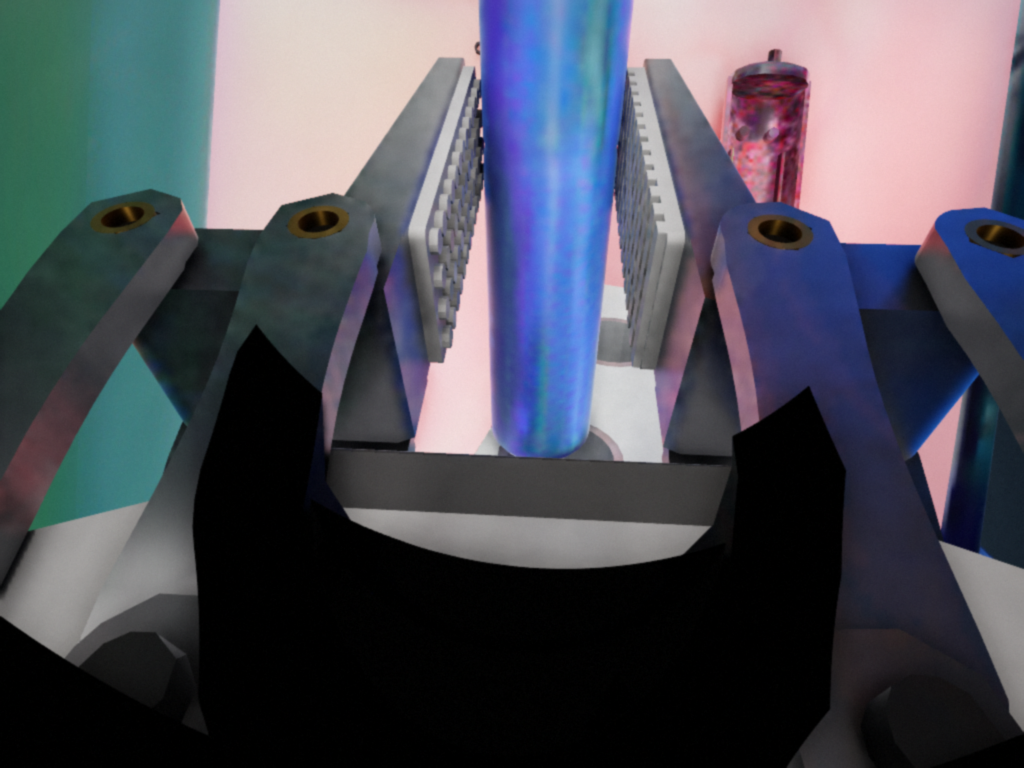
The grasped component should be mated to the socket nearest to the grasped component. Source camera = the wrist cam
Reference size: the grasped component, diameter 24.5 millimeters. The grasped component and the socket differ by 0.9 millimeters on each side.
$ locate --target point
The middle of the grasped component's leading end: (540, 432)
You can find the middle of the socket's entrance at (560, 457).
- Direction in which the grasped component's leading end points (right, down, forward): [0.00, 0.79, 0.61]
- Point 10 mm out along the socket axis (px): (562, 425)
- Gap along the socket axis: 2.2 mm
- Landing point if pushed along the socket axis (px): (539, 438)

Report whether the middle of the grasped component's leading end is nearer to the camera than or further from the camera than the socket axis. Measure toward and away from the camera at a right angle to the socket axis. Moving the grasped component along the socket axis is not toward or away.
Further

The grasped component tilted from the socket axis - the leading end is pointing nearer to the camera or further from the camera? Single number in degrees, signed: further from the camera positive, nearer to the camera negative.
2

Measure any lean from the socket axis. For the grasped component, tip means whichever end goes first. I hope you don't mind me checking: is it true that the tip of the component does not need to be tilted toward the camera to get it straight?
No

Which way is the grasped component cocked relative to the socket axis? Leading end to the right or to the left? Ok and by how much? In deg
1 deg right

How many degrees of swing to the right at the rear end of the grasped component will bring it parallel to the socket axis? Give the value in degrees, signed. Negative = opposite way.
1
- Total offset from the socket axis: 8.4 mm
